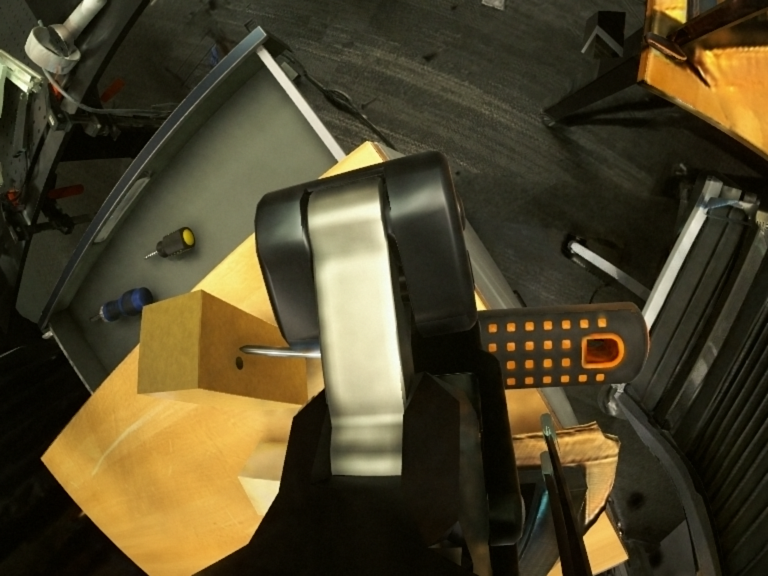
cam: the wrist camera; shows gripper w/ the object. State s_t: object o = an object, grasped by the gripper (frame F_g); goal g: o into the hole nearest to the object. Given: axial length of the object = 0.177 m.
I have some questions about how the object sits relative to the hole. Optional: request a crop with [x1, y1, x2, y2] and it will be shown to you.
[210, 300, 310, 400]
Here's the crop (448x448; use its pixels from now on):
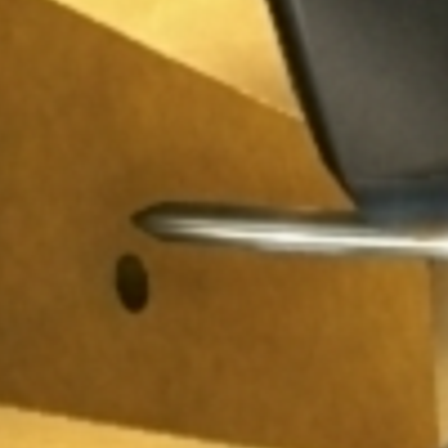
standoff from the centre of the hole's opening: 1.5 mm
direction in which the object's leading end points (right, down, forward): [-0.93, 0.07, 0.36]
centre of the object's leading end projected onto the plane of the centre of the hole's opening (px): [124, 222]
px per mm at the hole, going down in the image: 9.1
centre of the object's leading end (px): [135, 220]
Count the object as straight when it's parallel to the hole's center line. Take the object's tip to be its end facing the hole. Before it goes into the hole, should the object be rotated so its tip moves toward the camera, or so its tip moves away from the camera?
It should be rotated so its tip moves toward the camera.
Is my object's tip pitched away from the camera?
Yes.
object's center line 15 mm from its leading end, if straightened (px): [247, 200]
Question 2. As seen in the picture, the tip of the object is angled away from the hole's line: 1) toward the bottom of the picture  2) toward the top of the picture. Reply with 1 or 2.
2
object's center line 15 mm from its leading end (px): [239, 223]
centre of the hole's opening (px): [132, 283]
